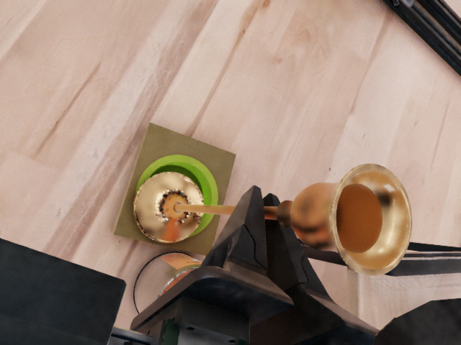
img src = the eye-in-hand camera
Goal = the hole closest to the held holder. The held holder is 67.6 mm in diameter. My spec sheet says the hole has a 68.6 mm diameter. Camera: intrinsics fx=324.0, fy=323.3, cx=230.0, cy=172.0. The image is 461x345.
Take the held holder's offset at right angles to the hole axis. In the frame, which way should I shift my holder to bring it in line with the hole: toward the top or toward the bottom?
top

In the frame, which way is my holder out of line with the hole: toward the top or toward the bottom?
bottom

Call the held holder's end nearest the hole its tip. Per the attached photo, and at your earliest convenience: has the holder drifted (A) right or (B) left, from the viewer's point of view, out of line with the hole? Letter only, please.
B

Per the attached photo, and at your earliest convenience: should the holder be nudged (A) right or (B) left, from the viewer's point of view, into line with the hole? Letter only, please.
A
